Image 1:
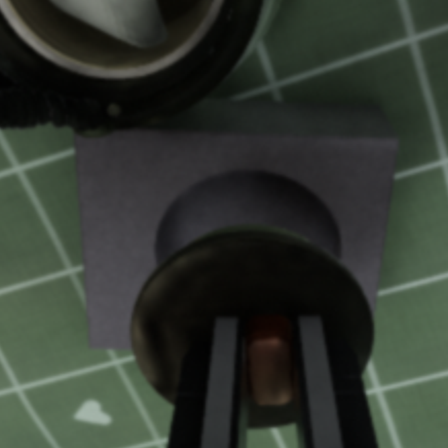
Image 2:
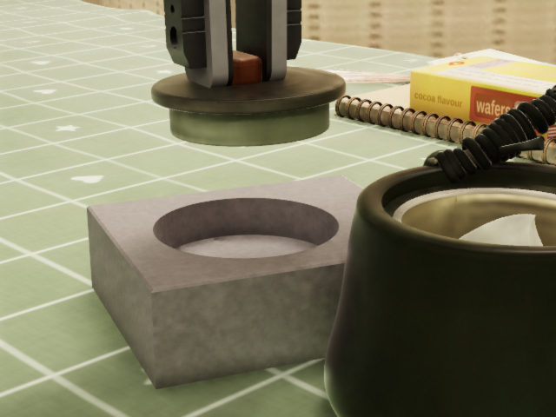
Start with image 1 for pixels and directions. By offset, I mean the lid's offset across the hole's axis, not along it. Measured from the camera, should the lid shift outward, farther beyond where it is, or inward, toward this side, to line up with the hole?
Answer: Outward
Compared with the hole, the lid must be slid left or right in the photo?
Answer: Left
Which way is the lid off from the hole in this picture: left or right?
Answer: right
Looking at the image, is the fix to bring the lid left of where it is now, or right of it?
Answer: The fix is to bring it left.
